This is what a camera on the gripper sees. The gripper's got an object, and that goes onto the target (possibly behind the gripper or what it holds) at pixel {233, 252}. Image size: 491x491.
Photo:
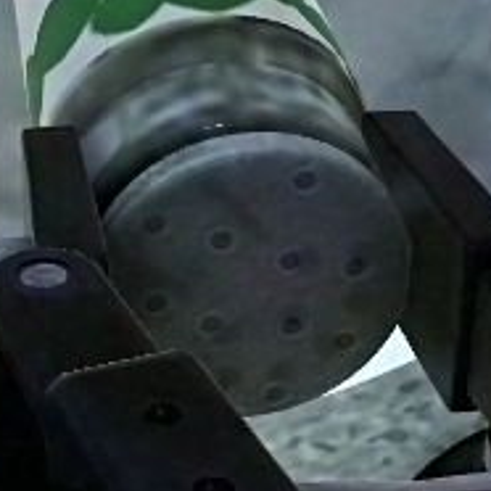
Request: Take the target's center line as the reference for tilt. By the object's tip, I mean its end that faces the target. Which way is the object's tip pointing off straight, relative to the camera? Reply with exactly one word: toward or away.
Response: away
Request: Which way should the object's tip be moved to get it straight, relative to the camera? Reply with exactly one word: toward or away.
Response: toward
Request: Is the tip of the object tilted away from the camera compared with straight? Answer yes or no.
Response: yes
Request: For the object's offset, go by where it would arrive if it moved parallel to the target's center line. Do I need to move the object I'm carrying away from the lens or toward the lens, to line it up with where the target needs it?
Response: I need to move it away from the lens.
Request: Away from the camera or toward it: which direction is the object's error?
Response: Toward the camera.
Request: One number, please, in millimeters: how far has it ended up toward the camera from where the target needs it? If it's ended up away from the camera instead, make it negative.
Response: +2 mm
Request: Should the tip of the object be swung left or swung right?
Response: It should be swung right.
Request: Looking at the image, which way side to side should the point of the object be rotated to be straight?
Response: Right
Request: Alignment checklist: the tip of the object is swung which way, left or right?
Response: left
